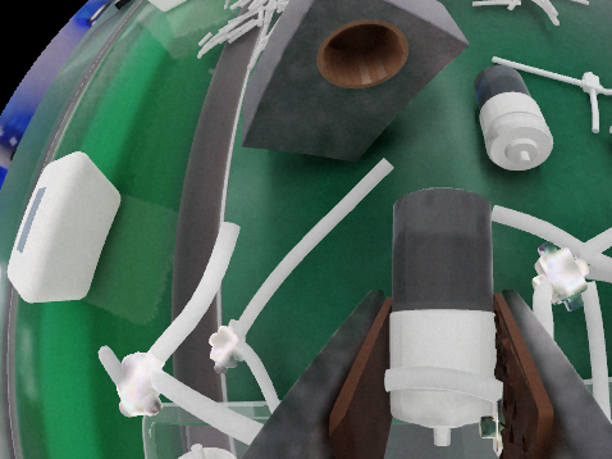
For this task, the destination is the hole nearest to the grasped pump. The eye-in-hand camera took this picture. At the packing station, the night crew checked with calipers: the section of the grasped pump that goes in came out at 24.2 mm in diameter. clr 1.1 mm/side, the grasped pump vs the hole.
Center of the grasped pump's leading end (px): (442, 200)
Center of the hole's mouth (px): (363, 56)
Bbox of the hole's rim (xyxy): [322, 24, 403, 84]
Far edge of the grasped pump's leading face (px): (445, 215)
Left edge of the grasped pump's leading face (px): (399, 202)
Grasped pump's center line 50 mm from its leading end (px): (442, 400)
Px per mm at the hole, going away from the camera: 2.2
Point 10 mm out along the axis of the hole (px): (367, 71)
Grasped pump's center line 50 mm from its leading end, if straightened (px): (497, 396)
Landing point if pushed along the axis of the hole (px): (394, 62)

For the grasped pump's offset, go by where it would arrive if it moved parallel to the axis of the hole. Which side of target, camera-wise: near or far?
Far.

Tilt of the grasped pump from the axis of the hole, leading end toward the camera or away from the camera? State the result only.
Toward

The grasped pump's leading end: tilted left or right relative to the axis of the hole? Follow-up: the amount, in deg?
Right, 15°

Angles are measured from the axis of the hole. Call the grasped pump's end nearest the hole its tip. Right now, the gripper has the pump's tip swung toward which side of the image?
Right
